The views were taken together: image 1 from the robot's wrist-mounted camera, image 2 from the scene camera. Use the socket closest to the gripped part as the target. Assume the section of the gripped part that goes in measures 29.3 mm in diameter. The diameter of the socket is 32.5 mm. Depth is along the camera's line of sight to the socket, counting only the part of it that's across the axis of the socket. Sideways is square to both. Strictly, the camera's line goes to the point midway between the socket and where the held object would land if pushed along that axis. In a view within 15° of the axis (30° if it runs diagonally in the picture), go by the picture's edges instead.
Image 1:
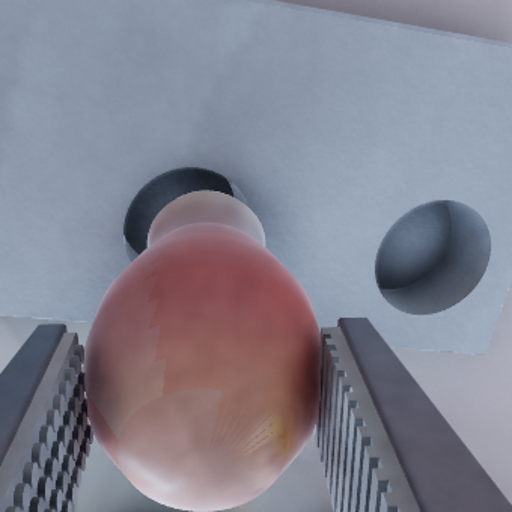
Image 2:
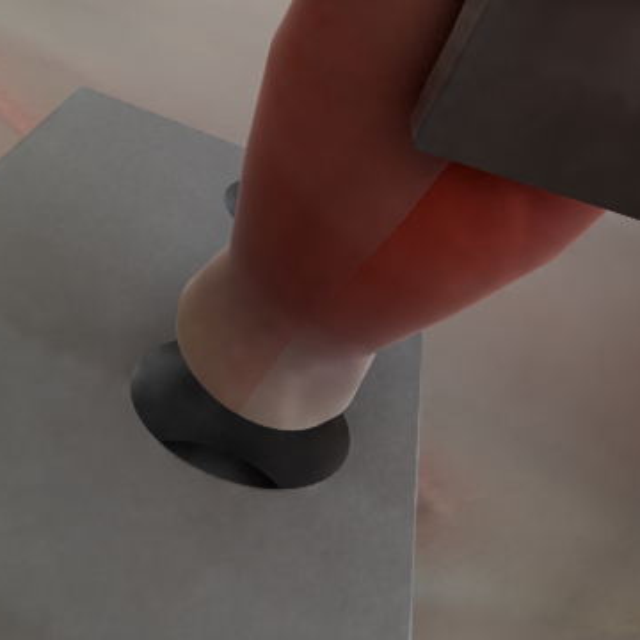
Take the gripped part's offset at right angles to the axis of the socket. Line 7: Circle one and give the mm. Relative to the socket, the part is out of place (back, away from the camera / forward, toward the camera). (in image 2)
Back, away from the camera, 3.1 mm
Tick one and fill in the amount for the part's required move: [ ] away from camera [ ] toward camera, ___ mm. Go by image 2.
Toward camera, 3.1 mm
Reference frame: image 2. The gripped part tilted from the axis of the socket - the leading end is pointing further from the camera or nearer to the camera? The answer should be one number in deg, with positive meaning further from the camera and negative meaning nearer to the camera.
+8
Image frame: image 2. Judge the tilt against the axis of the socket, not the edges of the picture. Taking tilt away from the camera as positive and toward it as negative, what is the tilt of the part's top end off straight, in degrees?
-8°
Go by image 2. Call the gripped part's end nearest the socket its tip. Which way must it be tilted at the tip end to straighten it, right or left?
right
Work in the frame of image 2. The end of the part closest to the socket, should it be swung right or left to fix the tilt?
It should be swung right.
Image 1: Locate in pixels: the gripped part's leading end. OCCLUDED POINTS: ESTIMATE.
[206, 241]
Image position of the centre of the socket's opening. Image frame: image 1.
[188, 232]
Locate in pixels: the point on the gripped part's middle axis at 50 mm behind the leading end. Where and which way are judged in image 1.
[204, 369]
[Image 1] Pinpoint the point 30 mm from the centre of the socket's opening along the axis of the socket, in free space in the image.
[210, 271]
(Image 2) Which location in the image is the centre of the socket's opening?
[242, 407]
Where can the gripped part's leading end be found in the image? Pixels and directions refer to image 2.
[260, 354]
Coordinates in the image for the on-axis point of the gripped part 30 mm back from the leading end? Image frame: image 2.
[375, 202]
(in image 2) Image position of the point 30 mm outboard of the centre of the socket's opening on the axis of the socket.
[314, 226]
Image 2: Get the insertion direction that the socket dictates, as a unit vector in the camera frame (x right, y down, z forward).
[-0.34, 0.81, 0.49]
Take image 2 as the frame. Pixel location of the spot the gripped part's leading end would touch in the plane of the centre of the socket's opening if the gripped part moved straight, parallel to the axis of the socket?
[244, 394]
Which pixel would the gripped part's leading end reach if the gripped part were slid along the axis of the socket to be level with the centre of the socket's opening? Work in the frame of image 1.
[201, 232]
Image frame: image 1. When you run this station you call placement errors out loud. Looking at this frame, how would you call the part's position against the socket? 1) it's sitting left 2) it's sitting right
2
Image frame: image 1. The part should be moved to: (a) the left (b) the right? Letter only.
a
